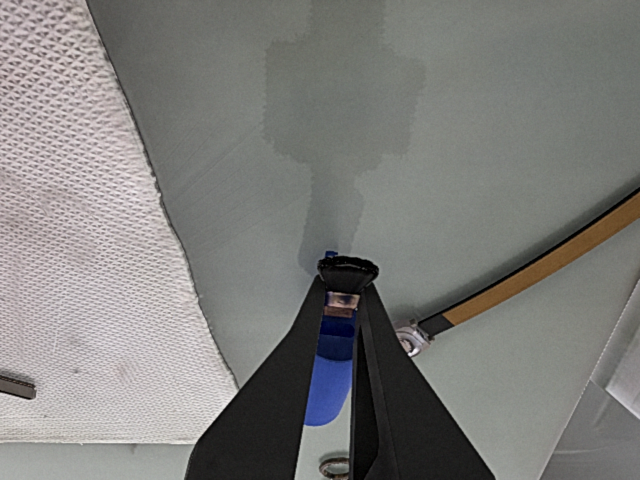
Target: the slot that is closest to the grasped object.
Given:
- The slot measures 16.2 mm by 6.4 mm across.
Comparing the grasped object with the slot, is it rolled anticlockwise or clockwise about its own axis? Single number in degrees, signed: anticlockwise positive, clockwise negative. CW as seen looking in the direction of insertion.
-3.4

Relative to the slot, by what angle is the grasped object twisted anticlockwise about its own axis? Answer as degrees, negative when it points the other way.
-3.4

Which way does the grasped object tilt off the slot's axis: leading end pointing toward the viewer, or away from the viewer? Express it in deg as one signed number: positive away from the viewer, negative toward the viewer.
18.7

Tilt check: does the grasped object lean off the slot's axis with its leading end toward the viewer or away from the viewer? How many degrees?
away, 18.7°

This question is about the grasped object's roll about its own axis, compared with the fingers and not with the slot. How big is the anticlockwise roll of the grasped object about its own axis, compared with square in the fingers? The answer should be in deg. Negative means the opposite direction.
0.5

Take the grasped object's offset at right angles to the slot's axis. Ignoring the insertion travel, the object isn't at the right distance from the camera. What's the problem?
It's too far from the camera.

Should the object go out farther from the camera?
No

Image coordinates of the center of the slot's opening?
[334, 328]

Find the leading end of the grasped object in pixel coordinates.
[337, 313]

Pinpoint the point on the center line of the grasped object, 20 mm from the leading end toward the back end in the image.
[343, 290]

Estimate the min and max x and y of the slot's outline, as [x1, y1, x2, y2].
[313, 320, 355, 337]

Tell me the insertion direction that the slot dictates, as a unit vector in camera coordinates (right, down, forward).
[-0.19, 0.75, 0.64]

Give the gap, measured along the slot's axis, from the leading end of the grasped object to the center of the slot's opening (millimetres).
3.3 mm

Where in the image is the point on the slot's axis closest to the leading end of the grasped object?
[336, 323]

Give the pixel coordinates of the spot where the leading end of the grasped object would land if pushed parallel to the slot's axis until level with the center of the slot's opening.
[335, 319]

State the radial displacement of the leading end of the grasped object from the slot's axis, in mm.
4.9 mm
